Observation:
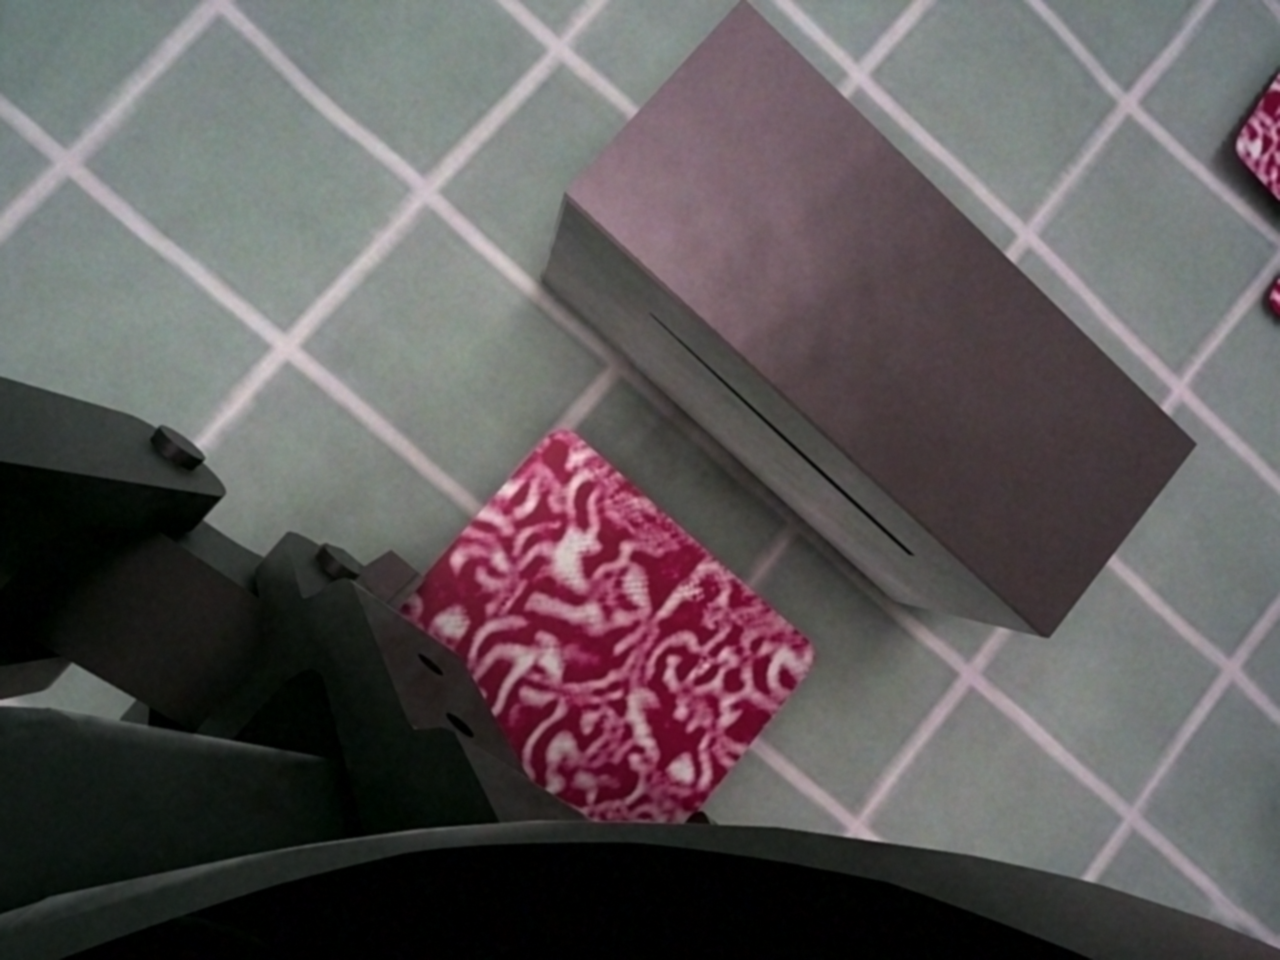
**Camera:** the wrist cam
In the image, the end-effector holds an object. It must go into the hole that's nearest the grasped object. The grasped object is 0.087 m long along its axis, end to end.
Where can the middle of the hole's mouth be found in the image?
(783,437)

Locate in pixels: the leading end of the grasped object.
(694,539)

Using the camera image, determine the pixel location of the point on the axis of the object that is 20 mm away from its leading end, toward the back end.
(613,637)

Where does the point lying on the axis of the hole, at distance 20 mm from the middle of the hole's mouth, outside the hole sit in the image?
(703,532)

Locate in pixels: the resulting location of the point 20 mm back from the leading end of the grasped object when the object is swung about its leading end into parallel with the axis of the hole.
(612,636)

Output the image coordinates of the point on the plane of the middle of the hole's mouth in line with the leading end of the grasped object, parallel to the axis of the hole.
(779,438)

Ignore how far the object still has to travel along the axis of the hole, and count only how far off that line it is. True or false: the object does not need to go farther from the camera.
True

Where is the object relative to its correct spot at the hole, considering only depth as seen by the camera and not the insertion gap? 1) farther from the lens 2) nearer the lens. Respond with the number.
1

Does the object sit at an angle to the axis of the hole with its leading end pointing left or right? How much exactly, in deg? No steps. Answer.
0°

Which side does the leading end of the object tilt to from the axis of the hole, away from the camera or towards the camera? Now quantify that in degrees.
2° away

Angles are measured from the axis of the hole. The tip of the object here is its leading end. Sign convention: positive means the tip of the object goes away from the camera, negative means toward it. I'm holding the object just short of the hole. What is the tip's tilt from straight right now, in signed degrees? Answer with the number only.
2
